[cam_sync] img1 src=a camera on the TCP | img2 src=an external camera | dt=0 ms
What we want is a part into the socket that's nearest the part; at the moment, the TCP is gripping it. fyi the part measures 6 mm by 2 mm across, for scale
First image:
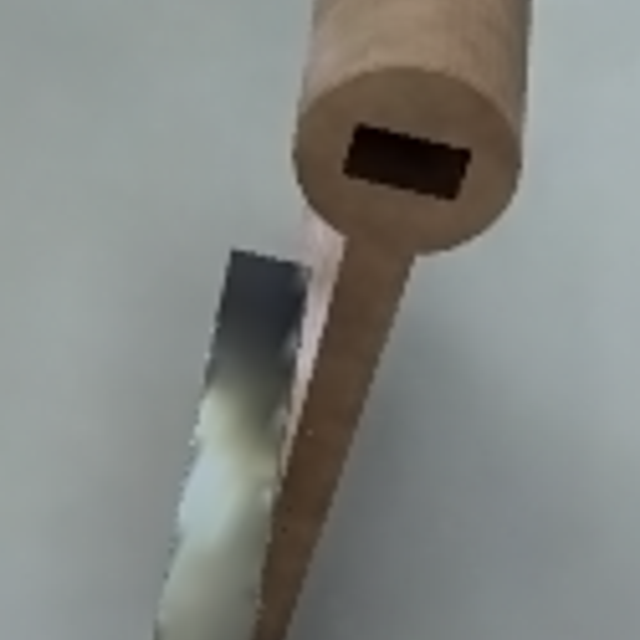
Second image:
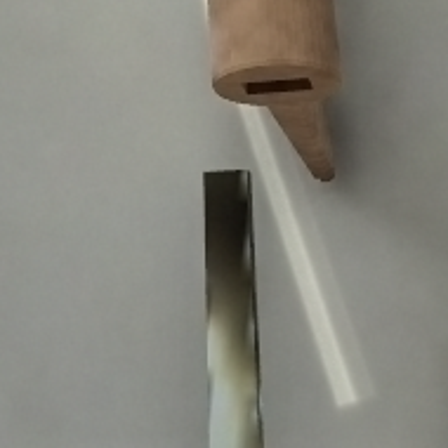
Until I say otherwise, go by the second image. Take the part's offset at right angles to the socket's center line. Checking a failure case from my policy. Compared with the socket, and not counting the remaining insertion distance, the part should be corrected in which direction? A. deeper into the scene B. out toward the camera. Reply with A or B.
B

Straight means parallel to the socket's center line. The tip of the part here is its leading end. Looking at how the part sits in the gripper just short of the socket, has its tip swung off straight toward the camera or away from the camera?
Its tip has swung 2° away from the camera.

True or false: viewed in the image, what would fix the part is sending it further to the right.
True

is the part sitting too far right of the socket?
no
